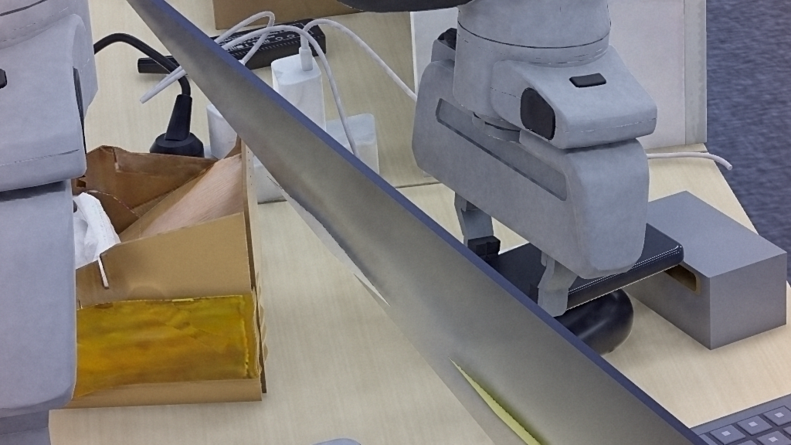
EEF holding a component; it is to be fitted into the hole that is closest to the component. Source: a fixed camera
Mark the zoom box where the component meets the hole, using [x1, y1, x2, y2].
[460, 80, 710, 330]
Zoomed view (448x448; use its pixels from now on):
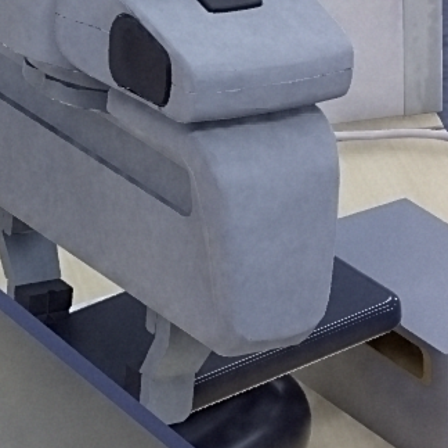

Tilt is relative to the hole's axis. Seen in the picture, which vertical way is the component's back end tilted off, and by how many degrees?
Down, 4°

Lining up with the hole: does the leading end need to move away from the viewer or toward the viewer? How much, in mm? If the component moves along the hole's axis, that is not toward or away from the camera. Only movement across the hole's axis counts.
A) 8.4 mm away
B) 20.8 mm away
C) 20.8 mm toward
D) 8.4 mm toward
A

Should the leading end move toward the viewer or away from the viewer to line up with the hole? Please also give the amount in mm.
Away, 8.4 mm

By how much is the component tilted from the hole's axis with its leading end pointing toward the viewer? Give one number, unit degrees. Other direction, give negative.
+1
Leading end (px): (350, 272)
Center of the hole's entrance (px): (362, 325)
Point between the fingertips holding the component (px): (95, 376)
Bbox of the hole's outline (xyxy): [303, 270, 423, 382]
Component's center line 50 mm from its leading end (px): (230, 321)
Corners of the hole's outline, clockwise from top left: (303, 270), (423, 350), (423, 382), (303, 301)
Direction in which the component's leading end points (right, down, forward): [0.86, -0.33, 0.40]
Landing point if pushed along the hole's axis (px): (357, 270)
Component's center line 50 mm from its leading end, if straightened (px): (228, 311)
